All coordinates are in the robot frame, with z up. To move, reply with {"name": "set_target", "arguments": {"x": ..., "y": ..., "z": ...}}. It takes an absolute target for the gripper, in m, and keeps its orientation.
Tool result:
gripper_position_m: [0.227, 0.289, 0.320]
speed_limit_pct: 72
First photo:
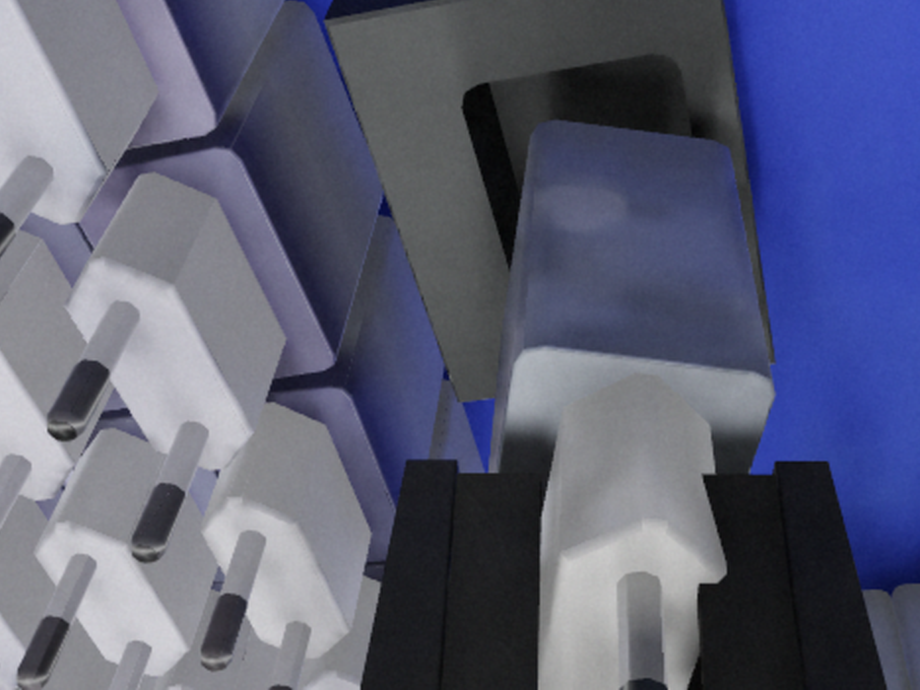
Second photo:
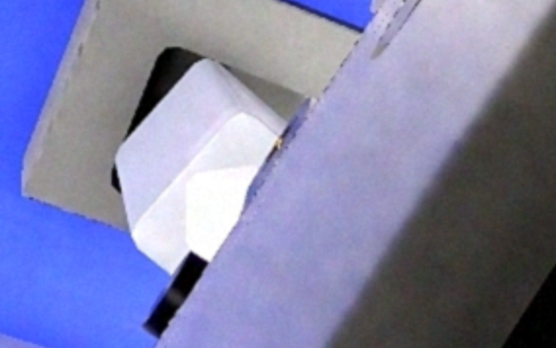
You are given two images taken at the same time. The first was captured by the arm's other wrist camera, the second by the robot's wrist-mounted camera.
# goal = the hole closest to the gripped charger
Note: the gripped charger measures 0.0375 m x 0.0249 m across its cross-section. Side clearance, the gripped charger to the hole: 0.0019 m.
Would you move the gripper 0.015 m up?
{"name": "set_target", "arguments": {"x": 0.227, "y": 0.289, "z": 0.335}}
